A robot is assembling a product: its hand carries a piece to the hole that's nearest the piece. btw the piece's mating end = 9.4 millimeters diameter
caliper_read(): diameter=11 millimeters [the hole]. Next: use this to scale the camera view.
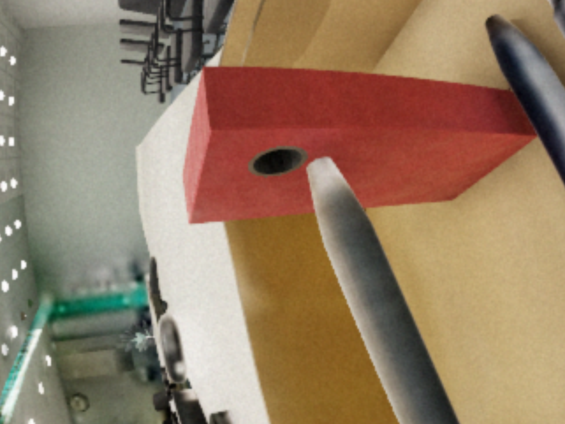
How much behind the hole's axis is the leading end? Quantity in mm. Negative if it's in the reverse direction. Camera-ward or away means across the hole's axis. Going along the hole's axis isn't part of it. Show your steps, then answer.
Leading end at (319, 164), hole at (277, 162)
Gap along the axis ≈ 3.3 mm
Pushed straight in, it lands at (315, 151)
Its miss has a component of 1.4 px toward the viewer
Scale that way ≈ 2.09 px/mm
Offset = 1.4 / 2.09 = 0.7 mm
Final answer: -0.7
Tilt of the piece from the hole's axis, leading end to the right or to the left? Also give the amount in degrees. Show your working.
Leading end at (319, 164)
50 mm back along its center line: (412, 384)
If it were straight, that would be at (382, 394)
The difference has a component of 32.2 px to the right
At about 5.14 px/mm, that's 32.2 / 5.14 = 6.3 mm
Its tail end leans asin(6.3 / 50) = 7° that way, so its leading end points to the left
Final answer: left, 7°
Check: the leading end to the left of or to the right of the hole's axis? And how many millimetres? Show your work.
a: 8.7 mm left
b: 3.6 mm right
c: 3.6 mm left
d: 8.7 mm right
Leading end at (319, 164), hole at (277, 162)
Gap along the axis ≈ 3.3 mm
Pushed straight in, it lands at (315, 151)
Its miss has a component of 39.3 px to the right
Scale that way ≈ 4.52 px/mm
Offset = 39.3 / 4.52 = 8.7 mm
Final answer: d
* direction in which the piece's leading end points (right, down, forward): [-0.39, -0.88, 0.26]
